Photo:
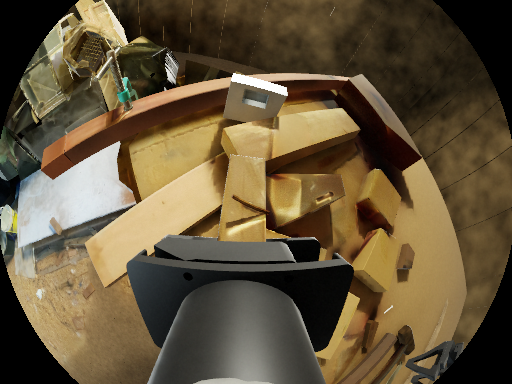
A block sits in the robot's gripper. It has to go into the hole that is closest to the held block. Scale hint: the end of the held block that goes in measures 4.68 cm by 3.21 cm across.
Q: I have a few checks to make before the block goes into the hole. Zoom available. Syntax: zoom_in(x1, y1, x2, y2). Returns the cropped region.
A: zoom_in(130, 40, 390, 300)
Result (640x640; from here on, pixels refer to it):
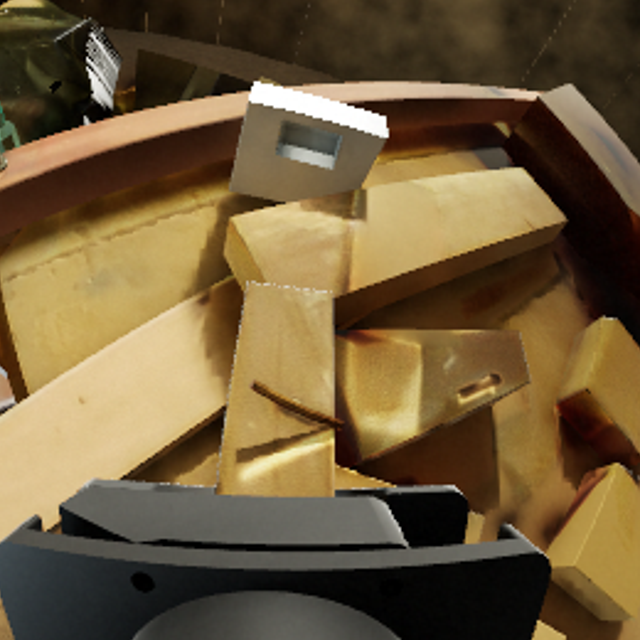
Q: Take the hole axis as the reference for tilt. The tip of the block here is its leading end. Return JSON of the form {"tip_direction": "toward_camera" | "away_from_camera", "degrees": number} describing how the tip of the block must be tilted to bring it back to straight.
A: {"tip_direction": "toward_camera", "degrees": 12.8}
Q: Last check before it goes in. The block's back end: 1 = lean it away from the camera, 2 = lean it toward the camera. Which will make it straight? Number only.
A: 1
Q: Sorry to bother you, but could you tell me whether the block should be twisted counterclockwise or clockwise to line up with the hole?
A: Clockwise
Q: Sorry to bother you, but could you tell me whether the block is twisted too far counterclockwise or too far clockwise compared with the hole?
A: Counterclockwise
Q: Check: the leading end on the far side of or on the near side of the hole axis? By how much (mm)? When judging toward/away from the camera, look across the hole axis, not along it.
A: Unclear from this view: probably between 4 mm to the near side and 7 mm to the far side. I'd look again from closer, or from another side.
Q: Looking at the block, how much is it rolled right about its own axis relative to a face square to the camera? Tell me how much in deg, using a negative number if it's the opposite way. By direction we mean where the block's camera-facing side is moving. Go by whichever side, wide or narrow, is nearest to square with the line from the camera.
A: 1.8
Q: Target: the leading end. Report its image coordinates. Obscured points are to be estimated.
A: (290, 307)
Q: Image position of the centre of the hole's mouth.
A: (308, 145)
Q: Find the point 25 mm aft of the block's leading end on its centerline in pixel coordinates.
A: (286, 343)
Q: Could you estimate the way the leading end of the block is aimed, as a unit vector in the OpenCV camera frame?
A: [0.04, -0.80, 0.59]
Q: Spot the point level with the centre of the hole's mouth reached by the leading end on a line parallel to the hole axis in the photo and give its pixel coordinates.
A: (308, 145)
